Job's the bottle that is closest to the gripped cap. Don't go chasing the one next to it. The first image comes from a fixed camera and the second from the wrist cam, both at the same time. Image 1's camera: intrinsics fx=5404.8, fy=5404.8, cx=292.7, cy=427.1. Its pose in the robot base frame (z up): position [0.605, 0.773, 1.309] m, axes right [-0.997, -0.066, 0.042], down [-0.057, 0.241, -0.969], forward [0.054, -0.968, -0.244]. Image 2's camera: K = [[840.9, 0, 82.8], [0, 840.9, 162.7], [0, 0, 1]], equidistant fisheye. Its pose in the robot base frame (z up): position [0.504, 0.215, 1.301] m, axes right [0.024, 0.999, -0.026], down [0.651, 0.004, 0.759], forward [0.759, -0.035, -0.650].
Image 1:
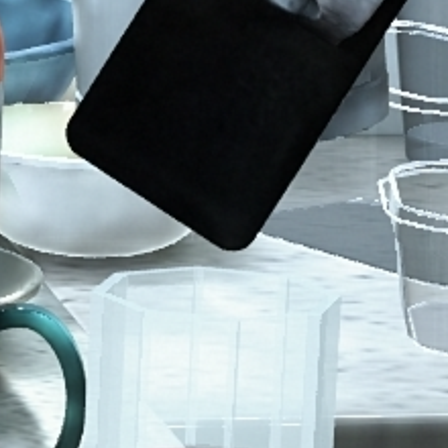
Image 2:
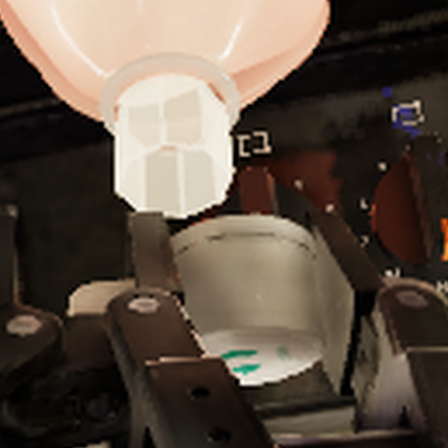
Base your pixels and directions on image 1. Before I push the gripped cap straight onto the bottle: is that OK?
No. Swing the gripped cap's rear end 6° right, pivoting on its leading end. Move the gripped cap 1.1 mm left and 12.1 mm away from the camera. Then slide it straight on.
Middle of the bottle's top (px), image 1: (217, 291)
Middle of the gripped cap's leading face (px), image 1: (234, 123)
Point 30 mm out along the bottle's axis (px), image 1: (228, 5)
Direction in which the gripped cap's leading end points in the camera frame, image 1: [0.06, 0.96, 0.26]
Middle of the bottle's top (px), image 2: (173, 182)
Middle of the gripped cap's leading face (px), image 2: (237, 253)
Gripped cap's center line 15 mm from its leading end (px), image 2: (244, 321)
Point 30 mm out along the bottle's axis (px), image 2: (178, 301)
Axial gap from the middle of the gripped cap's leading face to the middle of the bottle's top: 20.1 mm
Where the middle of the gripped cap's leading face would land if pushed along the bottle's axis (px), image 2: (229, 176)
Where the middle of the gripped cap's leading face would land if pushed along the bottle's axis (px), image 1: (226, 318)
